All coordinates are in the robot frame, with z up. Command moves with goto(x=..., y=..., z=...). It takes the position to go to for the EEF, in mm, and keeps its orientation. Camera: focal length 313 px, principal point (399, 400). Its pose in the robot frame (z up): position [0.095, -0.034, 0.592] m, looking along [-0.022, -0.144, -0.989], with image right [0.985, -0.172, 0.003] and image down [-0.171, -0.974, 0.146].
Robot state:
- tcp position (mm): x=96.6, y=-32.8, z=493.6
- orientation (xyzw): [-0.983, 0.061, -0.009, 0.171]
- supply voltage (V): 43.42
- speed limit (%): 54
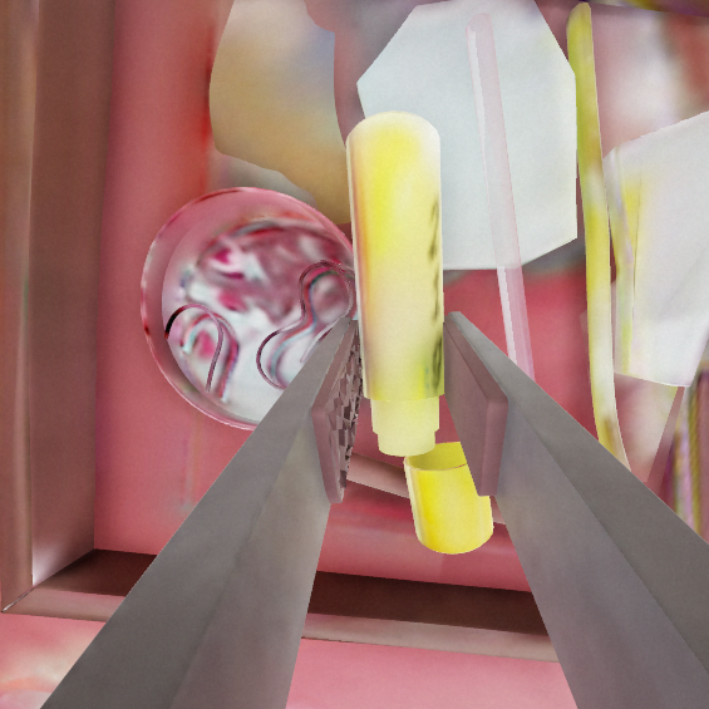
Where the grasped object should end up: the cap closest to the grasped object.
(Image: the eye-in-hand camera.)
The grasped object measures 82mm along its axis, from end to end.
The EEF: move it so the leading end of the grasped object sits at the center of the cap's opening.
goto(x=106.9, y=-37.4, z=494.6)
